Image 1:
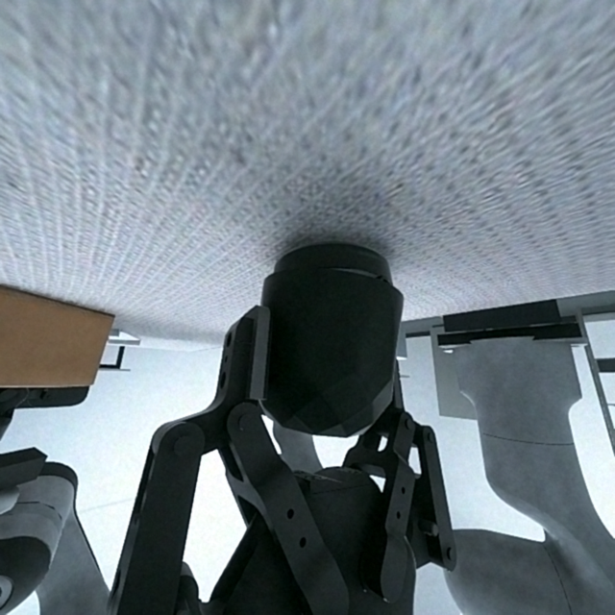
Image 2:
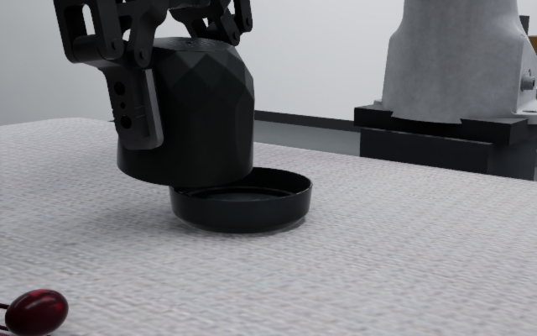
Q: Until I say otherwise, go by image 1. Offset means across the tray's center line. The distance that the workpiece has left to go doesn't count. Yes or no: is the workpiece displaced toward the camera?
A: Yes
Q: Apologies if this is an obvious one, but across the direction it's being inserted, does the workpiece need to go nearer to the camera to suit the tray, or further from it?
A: further
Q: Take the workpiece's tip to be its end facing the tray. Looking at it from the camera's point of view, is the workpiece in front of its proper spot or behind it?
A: front
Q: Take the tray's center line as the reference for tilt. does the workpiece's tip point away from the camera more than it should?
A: no
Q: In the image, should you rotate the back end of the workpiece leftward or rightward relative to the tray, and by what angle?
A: Rightward, 7°
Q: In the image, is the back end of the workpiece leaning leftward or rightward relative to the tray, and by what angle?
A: Leftward, 7°
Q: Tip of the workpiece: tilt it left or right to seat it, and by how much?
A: Left by 7°
